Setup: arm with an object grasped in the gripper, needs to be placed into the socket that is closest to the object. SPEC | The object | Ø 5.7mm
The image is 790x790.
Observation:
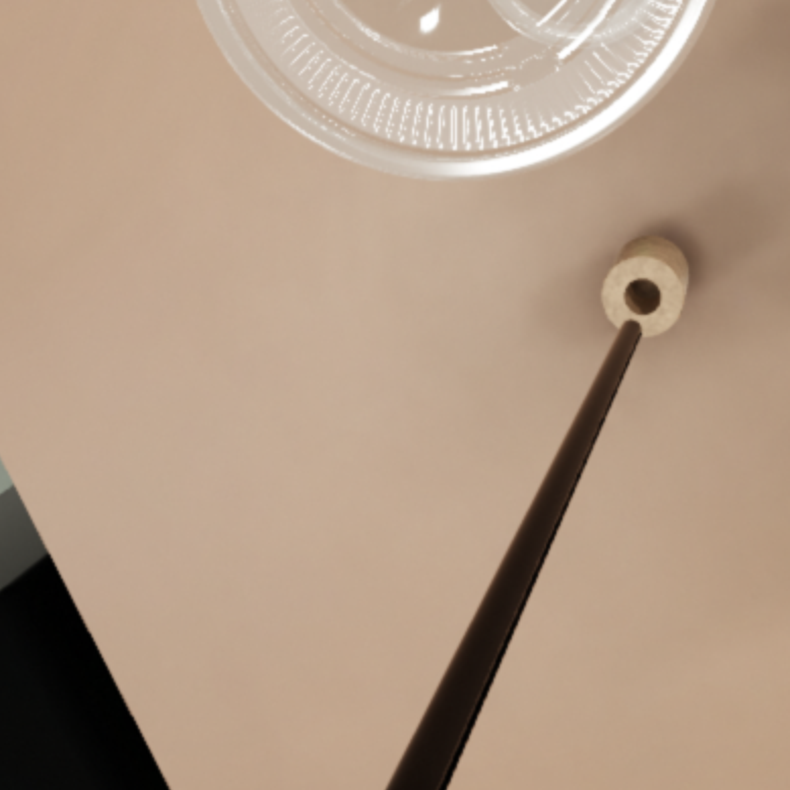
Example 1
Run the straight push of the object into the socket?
Not yet. Swing the object's back end 2° right, pivoting on its leading end. Then guide it straight in.
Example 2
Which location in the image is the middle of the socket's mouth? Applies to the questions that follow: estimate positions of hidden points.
x=642, y=296
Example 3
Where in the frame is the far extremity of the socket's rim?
x=636, y=314
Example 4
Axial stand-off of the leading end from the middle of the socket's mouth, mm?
35 mm
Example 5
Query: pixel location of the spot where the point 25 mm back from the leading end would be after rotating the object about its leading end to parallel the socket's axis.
x=619, y=364
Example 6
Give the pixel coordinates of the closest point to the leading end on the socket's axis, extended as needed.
x=628, y=336
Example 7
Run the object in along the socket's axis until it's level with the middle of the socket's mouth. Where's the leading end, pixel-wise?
x=644, y=291
